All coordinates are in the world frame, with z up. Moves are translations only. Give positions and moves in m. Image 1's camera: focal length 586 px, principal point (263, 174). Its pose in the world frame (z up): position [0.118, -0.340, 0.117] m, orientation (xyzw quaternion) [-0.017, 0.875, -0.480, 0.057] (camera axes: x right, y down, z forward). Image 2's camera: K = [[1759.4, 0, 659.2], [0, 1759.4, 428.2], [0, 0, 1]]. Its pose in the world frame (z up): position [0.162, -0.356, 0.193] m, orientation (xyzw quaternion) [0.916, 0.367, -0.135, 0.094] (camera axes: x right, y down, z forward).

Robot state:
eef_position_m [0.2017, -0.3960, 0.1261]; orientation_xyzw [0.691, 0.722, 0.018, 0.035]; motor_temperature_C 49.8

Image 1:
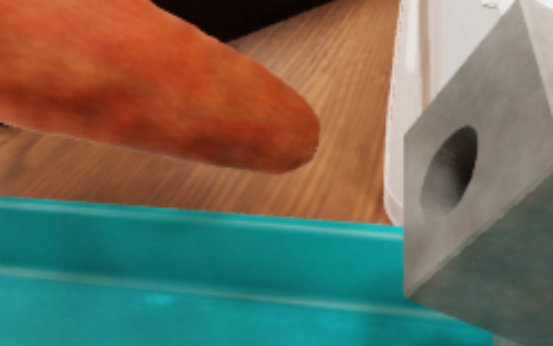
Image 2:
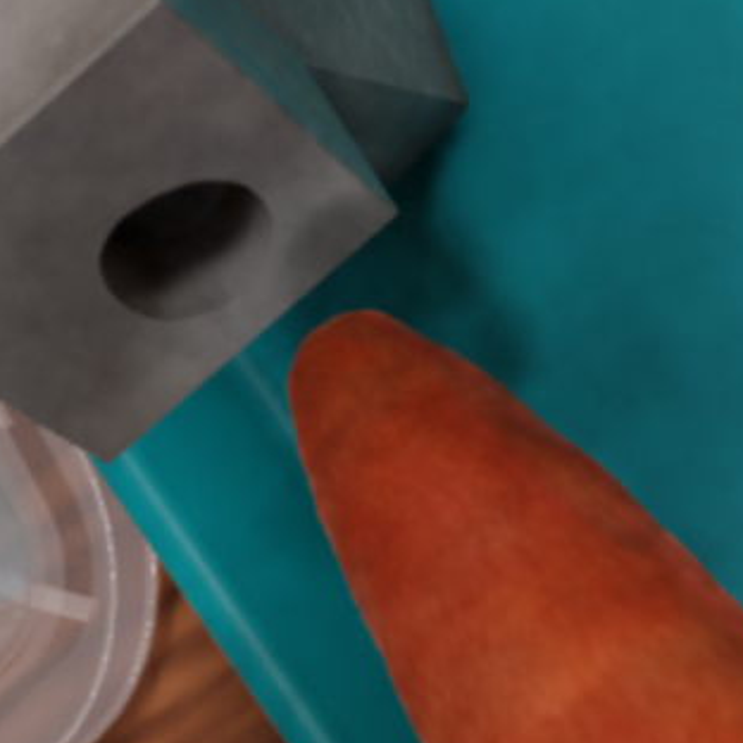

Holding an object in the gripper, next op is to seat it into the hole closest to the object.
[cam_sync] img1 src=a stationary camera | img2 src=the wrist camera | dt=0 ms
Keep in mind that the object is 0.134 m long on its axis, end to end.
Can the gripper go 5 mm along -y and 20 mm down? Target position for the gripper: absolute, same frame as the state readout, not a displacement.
[0.2017, -0.4010, 0.1061]

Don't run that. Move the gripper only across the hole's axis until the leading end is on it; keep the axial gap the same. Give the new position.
[0.2012, -0.4028, 0.1269]
